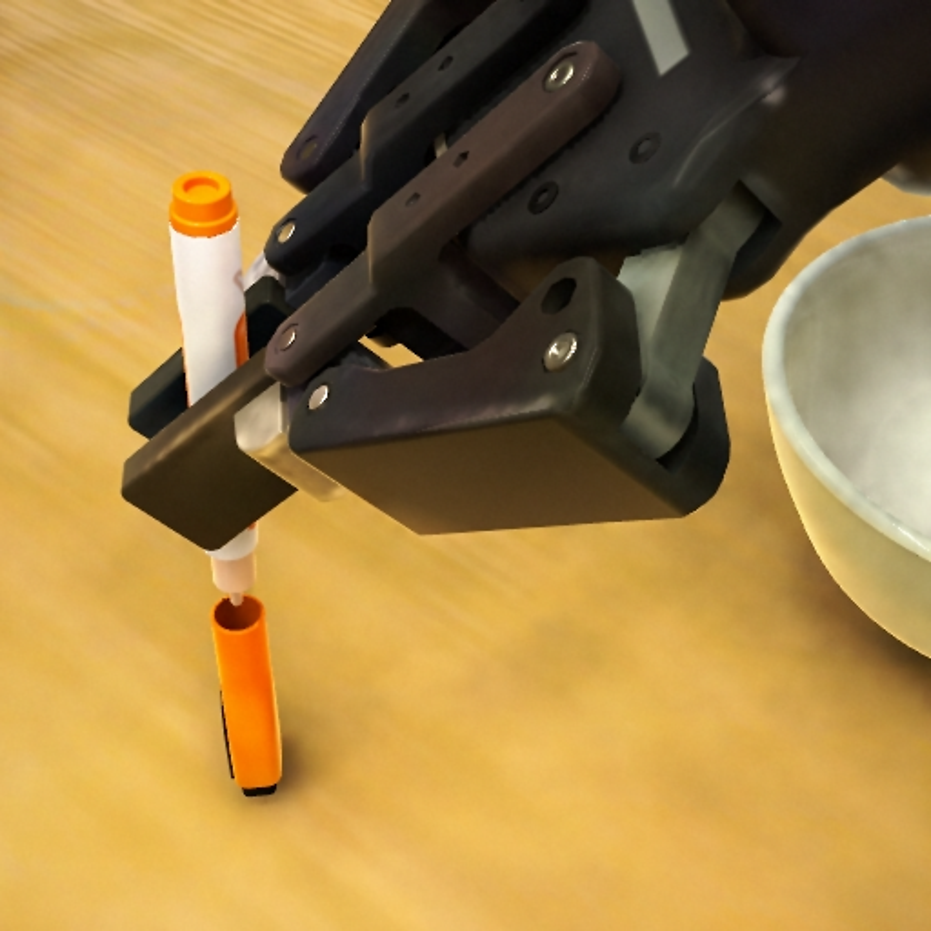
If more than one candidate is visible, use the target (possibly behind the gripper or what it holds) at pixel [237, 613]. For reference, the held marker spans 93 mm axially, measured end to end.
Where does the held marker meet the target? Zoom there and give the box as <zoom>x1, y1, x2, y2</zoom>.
<zoom>130, 490, 320, 680</zoom>
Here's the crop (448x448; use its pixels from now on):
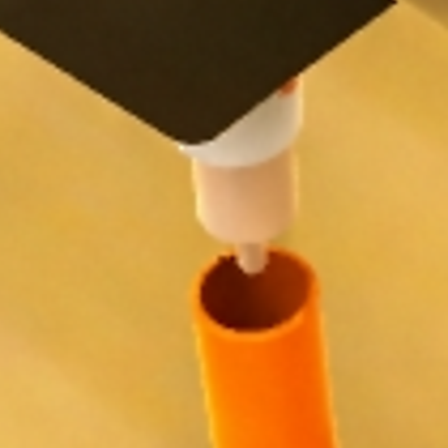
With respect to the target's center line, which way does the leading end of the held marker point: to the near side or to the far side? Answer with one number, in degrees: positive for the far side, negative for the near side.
1
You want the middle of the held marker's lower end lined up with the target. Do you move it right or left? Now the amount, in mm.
Left, 0.1 mm
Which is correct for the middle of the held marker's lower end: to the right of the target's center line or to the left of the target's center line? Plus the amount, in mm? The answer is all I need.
Right, 0.1 mm
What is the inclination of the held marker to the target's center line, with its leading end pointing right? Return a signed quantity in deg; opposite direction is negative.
-2
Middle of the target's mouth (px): [254, 290]
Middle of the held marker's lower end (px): [253, 269]
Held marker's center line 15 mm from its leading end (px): [244, 141]
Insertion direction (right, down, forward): [-0.01, 0.73, 0.68]
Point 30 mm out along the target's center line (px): [218, 26]
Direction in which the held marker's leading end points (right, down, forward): [-0.05, 0.73, 0.68]
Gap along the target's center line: 2.2 mm
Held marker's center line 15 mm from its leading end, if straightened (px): [235, 140]
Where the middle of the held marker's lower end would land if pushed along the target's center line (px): [255, 287]
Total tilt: 3°
